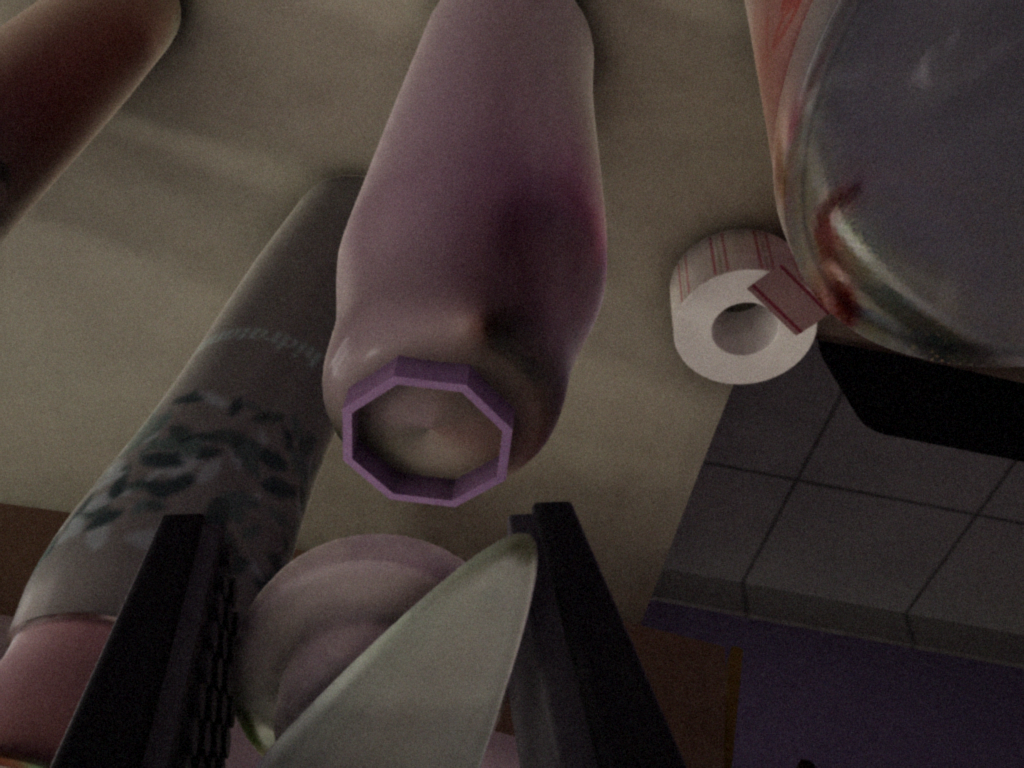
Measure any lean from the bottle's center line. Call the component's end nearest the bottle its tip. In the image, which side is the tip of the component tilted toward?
Left
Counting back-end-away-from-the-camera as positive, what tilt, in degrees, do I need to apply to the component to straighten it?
24 degrees
